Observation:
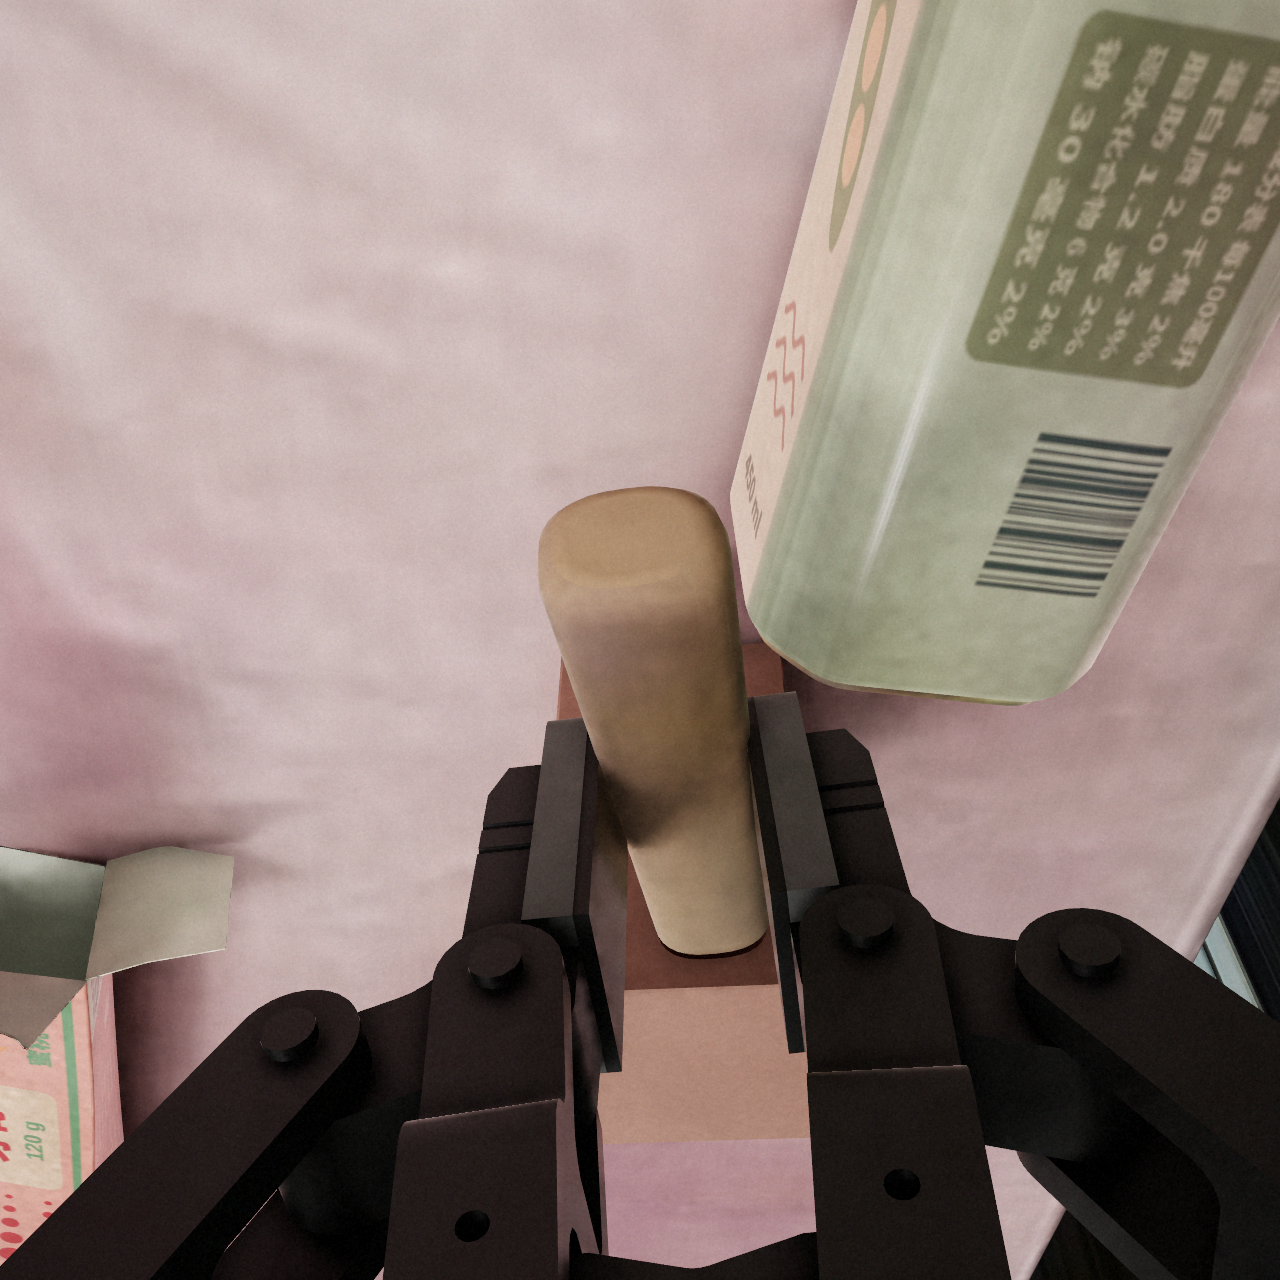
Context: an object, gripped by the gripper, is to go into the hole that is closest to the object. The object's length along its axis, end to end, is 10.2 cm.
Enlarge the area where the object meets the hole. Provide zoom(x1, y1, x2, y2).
zoom(300, 460, 980, 1140)
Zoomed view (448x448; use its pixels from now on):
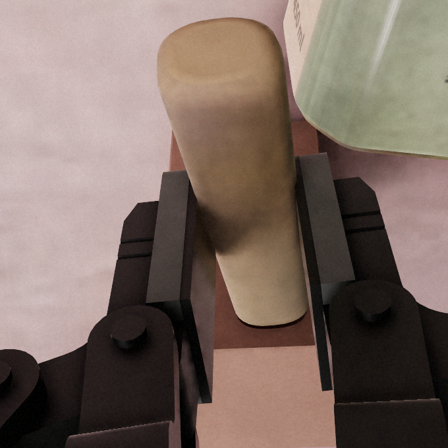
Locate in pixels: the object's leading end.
(271, 299)
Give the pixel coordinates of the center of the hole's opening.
(271, 304)
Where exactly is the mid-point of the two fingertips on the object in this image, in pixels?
(252, 225)
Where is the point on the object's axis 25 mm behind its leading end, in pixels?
(262, 260)
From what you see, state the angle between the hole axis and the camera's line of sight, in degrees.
36
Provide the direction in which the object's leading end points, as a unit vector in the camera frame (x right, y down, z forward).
[0.12, 0.51, 0.85]
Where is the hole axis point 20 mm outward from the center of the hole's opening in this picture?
(267, 255)
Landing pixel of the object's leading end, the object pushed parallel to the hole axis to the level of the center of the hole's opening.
(274, 340)
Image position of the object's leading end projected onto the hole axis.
(268, 263)
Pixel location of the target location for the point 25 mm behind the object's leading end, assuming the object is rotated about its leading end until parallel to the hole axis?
(266, 229)
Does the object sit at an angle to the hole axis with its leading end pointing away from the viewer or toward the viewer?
away
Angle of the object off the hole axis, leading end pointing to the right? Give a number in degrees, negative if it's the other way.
+3
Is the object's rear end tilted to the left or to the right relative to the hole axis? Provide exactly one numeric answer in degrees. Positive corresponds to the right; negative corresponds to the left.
-3
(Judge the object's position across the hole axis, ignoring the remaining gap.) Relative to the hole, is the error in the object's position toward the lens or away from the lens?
Toward the lens
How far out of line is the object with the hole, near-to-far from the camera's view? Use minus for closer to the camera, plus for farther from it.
-10.7 mm
